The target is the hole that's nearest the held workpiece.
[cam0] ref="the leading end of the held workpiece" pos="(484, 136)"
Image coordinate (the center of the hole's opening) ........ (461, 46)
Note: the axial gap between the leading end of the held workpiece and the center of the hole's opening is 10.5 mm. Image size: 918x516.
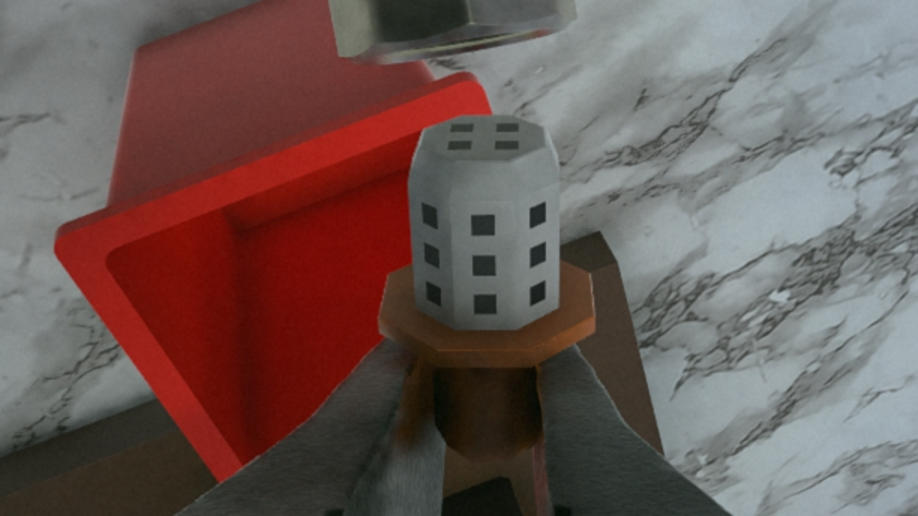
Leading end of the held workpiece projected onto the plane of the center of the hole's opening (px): (467, 43)

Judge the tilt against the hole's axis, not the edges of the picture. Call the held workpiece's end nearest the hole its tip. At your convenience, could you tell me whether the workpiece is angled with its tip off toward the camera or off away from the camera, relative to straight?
Toward

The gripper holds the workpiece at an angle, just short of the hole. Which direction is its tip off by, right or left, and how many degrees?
Right, 7.9 degrees

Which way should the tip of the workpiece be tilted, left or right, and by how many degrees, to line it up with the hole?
Left, 7.9 degrees
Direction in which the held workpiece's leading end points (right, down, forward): [-0.01, -0.88, -0.48]
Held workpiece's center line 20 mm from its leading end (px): (487, 290)

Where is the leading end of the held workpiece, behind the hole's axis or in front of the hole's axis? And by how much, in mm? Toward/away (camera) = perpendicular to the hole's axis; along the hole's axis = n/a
Hard to tell from this view: probably between 11.0 mm in front and 0.0 mm. A closer look or another angle would help.
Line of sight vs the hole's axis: 86.1°
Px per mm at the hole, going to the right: 8.7
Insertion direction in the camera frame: [-0.17, -0.98, -0.13]
